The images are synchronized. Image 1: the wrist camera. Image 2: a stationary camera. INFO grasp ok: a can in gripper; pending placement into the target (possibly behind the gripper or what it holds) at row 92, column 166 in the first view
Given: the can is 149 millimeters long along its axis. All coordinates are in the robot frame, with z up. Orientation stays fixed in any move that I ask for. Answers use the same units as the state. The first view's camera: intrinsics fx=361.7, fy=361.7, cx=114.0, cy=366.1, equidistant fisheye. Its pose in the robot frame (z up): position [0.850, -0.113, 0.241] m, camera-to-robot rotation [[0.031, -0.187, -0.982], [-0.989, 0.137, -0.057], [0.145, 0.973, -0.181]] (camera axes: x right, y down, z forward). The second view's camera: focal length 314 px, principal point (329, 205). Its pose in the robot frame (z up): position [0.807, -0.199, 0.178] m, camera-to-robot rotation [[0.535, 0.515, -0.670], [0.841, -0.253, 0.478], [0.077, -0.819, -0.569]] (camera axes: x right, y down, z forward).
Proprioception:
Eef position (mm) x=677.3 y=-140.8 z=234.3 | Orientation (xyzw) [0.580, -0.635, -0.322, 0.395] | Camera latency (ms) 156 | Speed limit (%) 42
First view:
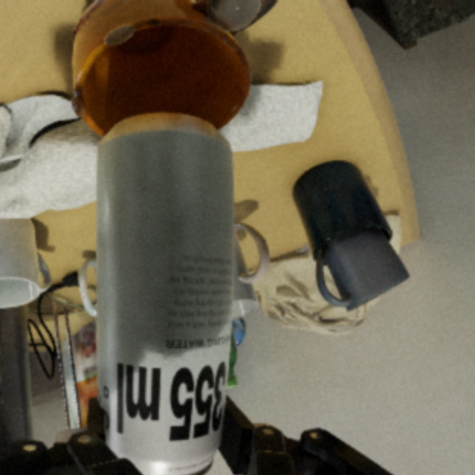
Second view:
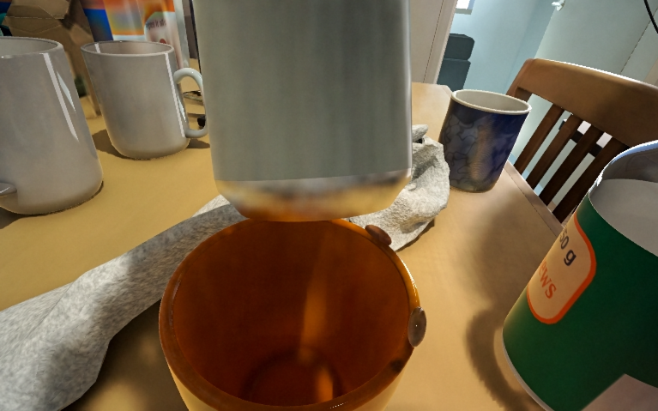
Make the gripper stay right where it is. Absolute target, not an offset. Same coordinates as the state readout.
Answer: x=677.3 y=-140.8 z=234.3
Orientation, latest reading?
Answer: [0.580, -0.635, -0.322, 0.395]
